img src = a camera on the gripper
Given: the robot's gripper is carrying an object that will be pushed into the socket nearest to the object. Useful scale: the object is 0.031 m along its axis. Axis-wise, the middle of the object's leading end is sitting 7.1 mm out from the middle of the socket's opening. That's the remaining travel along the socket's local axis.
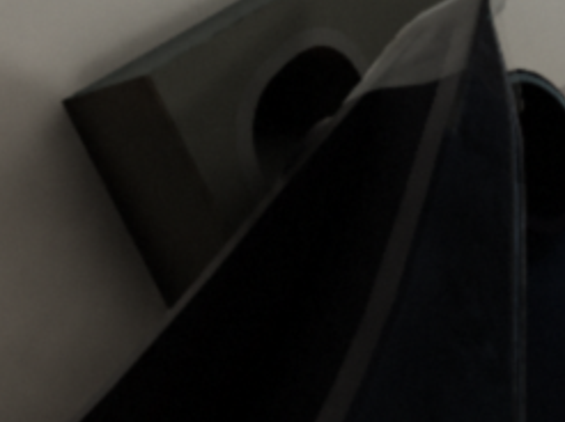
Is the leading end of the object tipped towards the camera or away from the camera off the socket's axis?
Towards
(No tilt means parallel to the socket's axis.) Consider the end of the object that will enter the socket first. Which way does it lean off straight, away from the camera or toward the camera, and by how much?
Toward the camera, 3.9°
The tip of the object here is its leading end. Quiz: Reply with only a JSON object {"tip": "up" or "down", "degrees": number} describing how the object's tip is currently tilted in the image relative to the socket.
{"tip": "down", "degrees": 5.7}
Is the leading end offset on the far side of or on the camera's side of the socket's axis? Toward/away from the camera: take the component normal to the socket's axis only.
Camera's side
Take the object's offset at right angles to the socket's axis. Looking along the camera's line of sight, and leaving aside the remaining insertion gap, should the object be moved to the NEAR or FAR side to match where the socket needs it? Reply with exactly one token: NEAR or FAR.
FAR
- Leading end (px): (331, 194)
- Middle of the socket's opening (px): (320, 126)
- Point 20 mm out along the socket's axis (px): (426, 108)
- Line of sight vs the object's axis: 38.8°
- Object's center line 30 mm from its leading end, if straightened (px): (524, 178)
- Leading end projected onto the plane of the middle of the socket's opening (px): (297, 197)
